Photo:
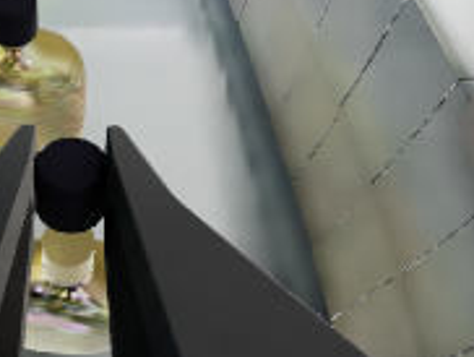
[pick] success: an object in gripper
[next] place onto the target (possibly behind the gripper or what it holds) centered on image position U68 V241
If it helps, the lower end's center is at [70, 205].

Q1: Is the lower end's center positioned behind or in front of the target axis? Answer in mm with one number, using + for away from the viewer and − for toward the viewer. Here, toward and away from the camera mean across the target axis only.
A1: 6.2

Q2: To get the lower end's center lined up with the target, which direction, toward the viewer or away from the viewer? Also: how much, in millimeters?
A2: toward, 6.2 mm

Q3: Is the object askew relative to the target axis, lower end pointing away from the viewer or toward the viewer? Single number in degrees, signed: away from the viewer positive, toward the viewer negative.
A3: -10.6

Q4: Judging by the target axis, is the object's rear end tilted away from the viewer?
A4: yes

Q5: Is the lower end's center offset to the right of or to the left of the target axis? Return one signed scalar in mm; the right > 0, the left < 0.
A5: 0.3
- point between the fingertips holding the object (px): [70, 147]
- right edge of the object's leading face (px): [106, 205]
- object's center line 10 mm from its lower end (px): [71, 175]
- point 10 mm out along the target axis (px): [68, 223]
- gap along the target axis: 5.3 mm
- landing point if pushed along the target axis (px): [70, 215]
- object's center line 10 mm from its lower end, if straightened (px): [70, 183]
